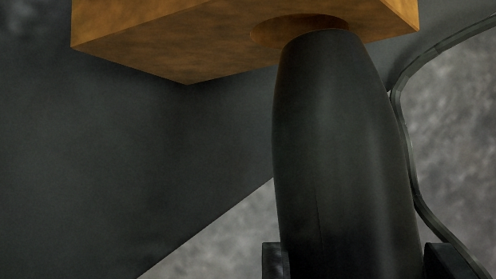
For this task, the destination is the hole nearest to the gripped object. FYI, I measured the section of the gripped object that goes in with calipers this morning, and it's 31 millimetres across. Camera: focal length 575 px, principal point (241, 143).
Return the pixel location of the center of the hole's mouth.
(299, 33)

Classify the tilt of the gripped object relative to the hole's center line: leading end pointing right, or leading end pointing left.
Left

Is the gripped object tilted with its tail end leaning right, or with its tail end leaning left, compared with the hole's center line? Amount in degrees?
Right, 5°

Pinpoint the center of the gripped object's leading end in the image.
(320, 44)

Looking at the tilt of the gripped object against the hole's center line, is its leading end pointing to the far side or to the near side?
Far side

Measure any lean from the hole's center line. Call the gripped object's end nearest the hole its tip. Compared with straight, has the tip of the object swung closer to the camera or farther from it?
farther

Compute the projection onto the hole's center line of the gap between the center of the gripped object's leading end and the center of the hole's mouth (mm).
4 mm

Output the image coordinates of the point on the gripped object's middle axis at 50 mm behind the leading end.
(343, 201)

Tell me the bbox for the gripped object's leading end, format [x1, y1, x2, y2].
[280, 25, 360, 60]

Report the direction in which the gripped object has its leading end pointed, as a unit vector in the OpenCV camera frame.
[-0.10, -0.96, 0.26]

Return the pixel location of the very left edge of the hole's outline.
(250, 36)

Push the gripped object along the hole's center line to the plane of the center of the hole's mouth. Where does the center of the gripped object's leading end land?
(319, 31)

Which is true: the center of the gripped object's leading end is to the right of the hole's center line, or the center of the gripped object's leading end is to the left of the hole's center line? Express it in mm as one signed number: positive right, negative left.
6

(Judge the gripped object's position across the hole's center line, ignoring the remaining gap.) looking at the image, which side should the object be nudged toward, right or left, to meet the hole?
left
